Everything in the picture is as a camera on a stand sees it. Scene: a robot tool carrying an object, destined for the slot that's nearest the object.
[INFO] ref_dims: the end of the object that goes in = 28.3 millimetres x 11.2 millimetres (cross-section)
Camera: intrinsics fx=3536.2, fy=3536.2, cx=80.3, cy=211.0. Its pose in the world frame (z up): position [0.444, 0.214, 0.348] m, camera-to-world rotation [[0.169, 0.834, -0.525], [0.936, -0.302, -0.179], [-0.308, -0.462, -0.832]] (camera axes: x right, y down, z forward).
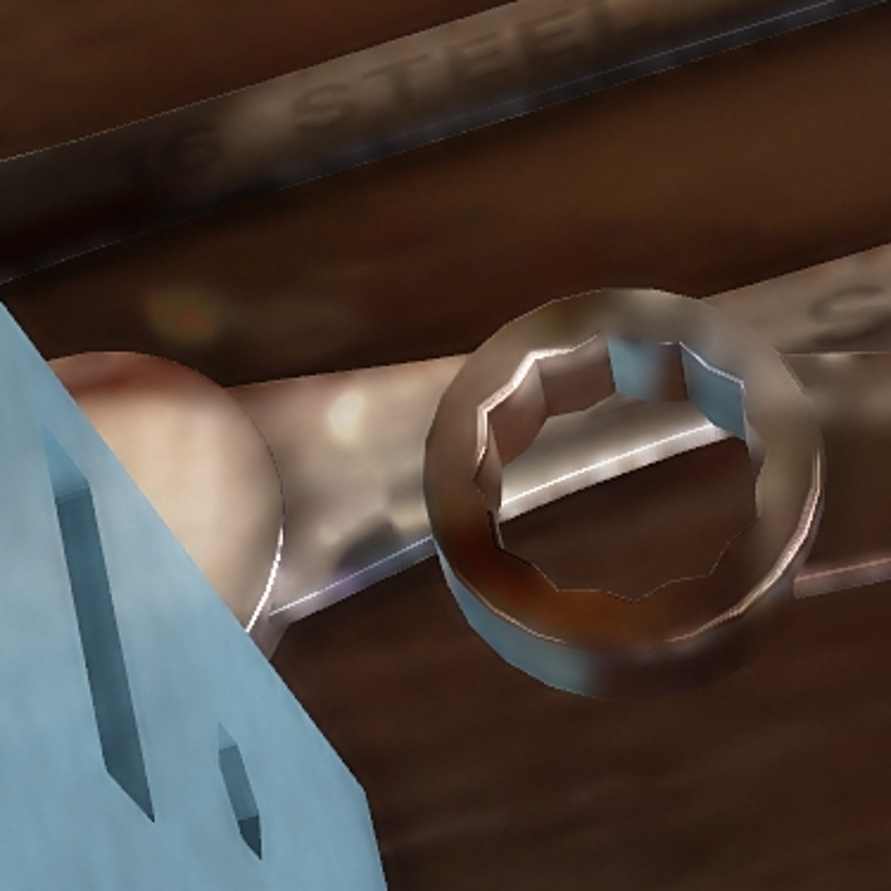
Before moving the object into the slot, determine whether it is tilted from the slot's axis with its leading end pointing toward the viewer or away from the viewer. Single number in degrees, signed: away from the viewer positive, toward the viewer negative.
-1
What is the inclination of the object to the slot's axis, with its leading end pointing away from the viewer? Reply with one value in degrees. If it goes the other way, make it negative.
-1
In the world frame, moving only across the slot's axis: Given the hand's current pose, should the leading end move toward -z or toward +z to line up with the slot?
+z
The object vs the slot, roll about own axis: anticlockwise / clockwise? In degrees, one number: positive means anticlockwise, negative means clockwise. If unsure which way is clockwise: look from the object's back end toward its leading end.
0
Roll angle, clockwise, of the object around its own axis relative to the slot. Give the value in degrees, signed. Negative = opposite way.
0
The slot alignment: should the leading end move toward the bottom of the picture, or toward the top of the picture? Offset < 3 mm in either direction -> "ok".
ok
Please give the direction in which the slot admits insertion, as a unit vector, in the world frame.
[0.00, -1.00, 0.00]
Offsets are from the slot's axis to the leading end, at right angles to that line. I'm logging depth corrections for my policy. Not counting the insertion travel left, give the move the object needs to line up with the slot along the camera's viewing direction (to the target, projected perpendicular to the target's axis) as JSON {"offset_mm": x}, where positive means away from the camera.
{"offset_mm": -2}
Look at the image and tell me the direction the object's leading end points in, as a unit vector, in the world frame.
[-0.15, -0.98, 0.10]
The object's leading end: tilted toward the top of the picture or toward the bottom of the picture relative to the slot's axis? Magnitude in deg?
10° up
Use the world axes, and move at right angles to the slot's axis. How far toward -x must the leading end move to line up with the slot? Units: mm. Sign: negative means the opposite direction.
-1
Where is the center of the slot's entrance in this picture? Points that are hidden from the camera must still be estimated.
(97, 619)
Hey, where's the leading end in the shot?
(429, 514)
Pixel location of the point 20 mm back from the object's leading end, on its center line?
(693, 485)
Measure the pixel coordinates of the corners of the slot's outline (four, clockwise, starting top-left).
(38, 416), (89, 482), (156, 825), (105, 770)
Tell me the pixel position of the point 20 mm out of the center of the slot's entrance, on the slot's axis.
(343, 545)
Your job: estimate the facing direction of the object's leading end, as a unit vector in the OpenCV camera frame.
[-0.98, 0.13, 0.17]
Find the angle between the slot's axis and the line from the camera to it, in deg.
78
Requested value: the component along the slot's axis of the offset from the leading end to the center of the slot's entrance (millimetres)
27
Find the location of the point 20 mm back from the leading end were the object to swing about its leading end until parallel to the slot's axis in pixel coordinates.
(683, 438)
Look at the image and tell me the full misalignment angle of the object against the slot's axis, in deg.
10
